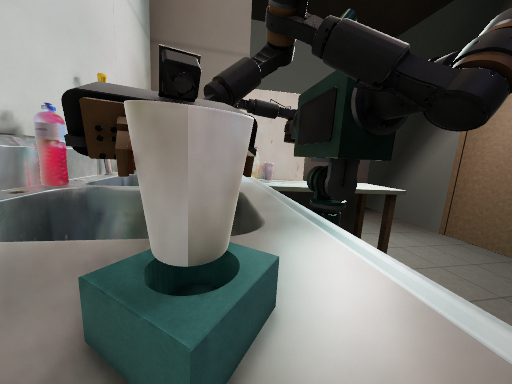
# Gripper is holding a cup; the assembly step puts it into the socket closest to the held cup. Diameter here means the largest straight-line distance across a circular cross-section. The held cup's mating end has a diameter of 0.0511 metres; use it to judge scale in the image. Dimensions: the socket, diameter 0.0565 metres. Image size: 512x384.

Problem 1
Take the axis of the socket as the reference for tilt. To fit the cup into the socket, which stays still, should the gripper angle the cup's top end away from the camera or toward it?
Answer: Angle the top end 6 degrees away from the camera.

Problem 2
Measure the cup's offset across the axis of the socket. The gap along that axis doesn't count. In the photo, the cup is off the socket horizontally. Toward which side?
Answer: The left side

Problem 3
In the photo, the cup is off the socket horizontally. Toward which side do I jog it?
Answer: The right side
